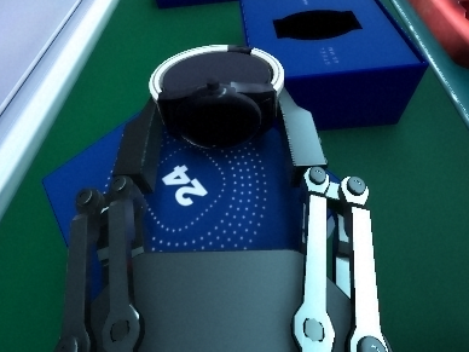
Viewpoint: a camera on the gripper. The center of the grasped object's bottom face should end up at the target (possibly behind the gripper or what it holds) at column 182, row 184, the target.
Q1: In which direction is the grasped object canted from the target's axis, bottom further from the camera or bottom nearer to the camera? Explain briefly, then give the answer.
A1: If it were straight, the grasped object would be seen about 30° from end-on
It's seen about 36° from end-on
Its top leans 36 - 30 = 6° further from the camera, so its bottom points nearer to the camera
Final answer: nearer

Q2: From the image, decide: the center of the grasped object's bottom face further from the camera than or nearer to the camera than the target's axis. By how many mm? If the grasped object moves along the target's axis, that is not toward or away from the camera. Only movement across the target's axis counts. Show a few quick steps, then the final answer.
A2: Bottom at (221, 144), target at (182, 184)
Gap along the axis ≈ 12.8 mm
Pushed straight on, it lands at (224, 155)
Its miss has a component of 10.6 px further from the camera
Scale that way ≈ 1.66 px/mm
Offset = 10.6 / 1.66 = 6.4 mm
Final answer: 6.4 mm further

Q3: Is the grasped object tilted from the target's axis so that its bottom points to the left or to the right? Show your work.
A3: Bottom at (221, 144)
30 mm back along its center line: (216, 107)
If it were straight, that would be at (214, 113)
The difference has a component of 4.0 px to the right
At about 2.05 px/mm, that's 4.0 / 2.05 = 2.0 mm
Its top leans asin(2.0 / 30) = 4° that way, so its bottom points to the left
Final answer: left
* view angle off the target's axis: 26°
